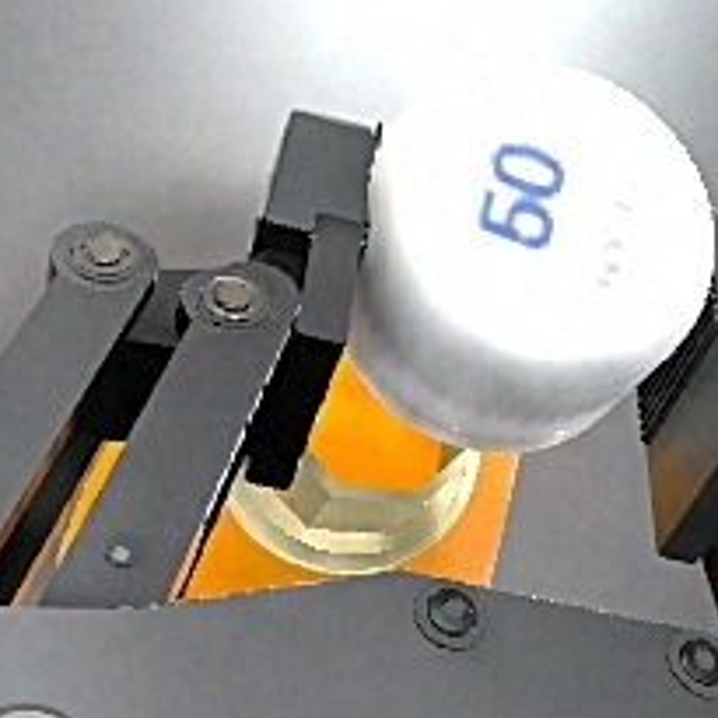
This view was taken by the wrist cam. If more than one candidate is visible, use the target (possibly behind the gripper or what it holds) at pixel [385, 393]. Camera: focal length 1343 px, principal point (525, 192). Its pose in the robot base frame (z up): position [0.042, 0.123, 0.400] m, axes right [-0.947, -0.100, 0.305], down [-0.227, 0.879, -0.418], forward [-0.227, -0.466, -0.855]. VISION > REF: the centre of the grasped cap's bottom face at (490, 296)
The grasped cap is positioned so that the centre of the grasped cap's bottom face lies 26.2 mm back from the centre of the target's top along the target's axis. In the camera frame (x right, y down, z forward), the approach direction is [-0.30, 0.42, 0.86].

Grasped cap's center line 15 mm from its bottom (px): (535, 234)
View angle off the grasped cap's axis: 27.7 degrees
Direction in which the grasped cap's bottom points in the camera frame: [-0.30, 0.44, 0.85]
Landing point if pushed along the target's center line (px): (427, 375)

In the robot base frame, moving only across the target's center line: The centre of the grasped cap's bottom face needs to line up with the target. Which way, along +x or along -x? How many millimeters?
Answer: 4.5 mm +x

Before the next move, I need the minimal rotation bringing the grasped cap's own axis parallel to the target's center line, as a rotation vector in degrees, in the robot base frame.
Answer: [-1, -1, 0]

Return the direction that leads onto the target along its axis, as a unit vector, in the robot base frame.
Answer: [0.00, 0.00, -1.00]

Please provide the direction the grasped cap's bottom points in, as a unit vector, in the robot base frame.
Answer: [-0.01, 0.02, -1.00]

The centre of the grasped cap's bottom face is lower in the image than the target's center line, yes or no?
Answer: No

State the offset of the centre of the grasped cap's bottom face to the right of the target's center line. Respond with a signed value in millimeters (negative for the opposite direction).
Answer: 4.8
